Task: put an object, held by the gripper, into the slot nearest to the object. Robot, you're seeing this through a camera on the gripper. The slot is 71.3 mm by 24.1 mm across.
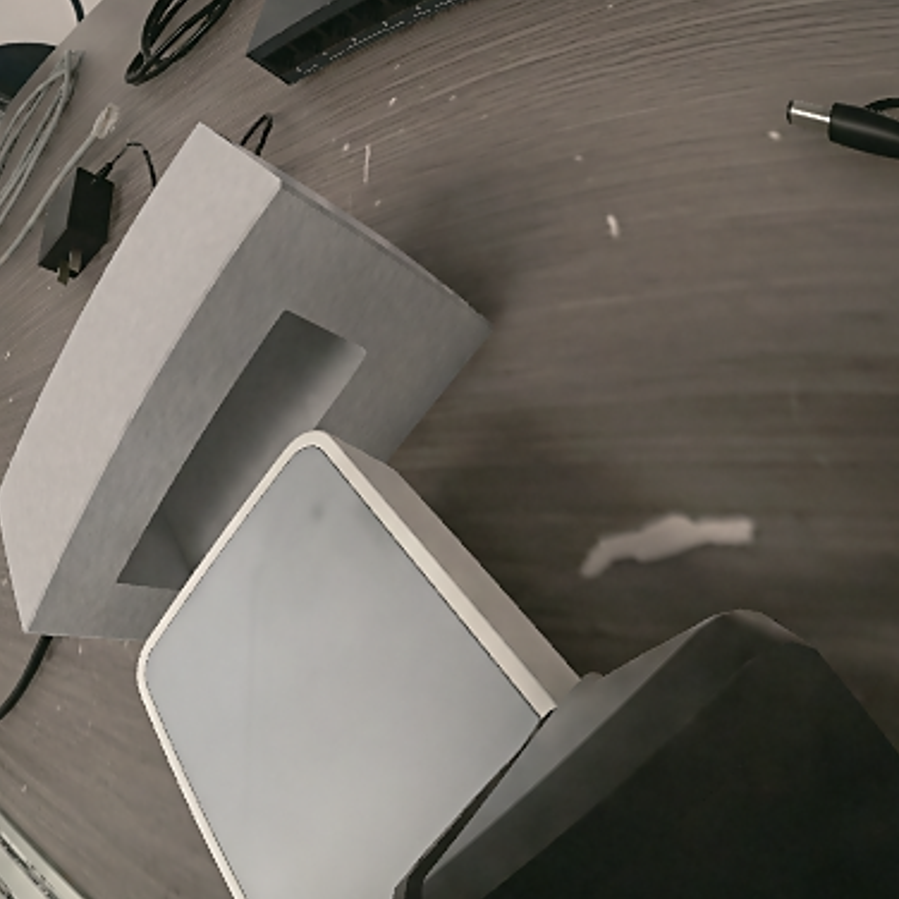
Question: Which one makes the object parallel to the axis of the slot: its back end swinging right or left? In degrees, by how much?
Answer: left, 1°

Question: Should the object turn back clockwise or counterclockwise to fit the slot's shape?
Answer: counterclockwise

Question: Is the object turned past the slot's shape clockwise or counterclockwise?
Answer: clockwise

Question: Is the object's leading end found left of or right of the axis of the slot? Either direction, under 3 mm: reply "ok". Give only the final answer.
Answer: left

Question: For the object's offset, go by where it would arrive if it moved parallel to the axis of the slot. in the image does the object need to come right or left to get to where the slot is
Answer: right

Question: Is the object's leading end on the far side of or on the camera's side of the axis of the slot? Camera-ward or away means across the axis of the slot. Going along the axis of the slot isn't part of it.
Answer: far side

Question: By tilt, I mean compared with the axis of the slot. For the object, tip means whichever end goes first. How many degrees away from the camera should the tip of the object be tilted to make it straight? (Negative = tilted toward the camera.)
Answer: -3°

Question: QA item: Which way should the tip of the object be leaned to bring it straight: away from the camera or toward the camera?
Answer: The tip should be leaned 3° toward the camera.
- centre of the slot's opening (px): (234, 469)
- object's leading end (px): (247, 561)
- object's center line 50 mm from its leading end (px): (362, 748)
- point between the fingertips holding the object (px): (455, 851)
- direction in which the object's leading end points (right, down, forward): [-0.53, -0.67, 0.52]
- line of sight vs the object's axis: 48°
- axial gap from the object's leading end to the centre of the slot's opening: 14 mm
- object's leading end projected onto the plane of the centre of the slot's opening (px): (223, 517)
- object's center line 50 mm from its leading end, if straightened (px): (360, 757)
